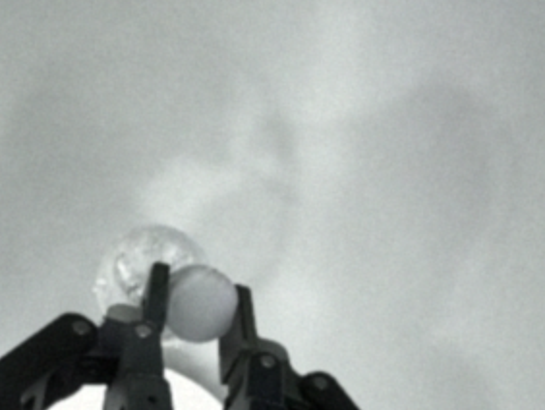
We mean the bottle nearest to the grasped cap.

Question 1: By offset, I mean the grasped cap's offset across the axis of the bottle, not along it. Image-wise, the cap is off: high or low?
High
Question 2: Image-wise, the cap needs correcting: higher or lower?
Lower
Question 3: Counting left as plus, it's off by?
-14.9 mm
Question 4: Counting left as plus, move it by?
14.9 mm
